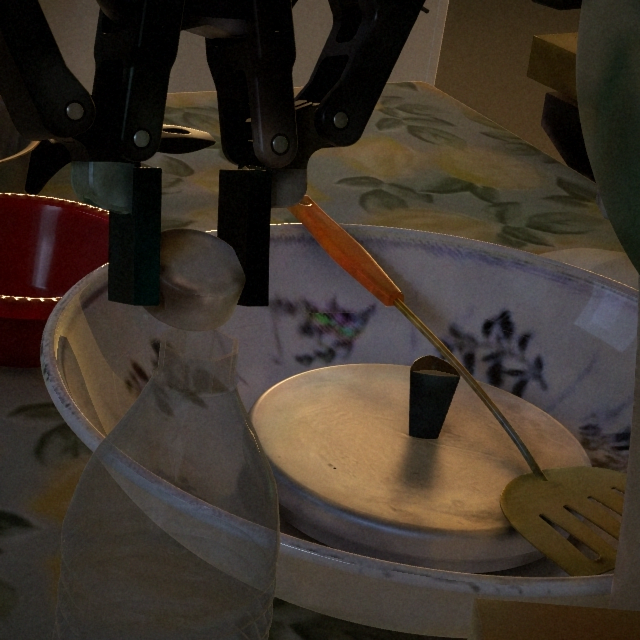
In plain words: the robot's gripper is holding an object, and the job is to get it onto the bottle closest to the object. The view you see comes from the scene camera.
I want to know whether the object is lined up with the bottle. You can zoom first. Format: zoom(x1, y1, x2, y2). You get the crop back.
zoom(50, 210, 240, 400)
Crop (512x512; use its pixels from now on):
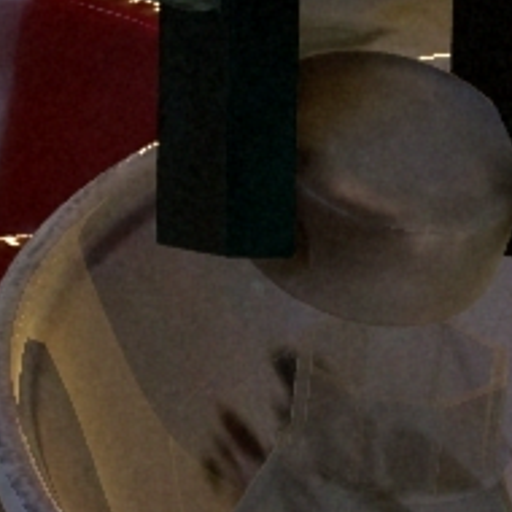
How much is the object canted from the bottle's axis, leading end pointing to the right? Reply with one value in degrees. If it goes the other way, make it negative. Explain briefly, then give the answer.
Leading end at (360, 237)
10 mm back along its center line: (385, 164)
If it were straight, that would be at (370, 147)
The difference has a component of 17.0 px to the right
At about 9.99 px/mm, that's 17.0 / 9.99 = 1.7 mm
Its back end leans asin(1.7 / 10) = 10° that way, so its leading end points to the left
Answer: -10
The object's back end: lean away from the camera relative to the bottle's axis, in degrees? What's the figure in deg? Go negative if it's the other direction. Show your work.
If it were straight, the object would be seen about 66° from end-on
It's seen about 50° from end-on
Its back end leans 66 - 50 = 16° nearer to the camera, so its leading end points further from the camera
Answer: -16
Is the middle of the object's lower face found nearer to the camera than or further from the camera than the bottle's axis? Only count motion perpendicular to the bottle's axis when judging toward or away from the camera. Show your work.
Leading end at (360, 237), bottle at (403, 356)
Gap along the axis ≈ 13.8 mm
Pushed straight on, it lands at (346, 358)
Its miss has a component of 8.7 px nearer to the camera
Scale that way ≈ 4.23 px/mm
Offset = 8.7 / 4.23 = 2.1 mm
Answer: nearer
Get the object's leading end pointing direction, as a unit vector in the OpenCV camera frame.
[-0.30, 0.72, 0.63]
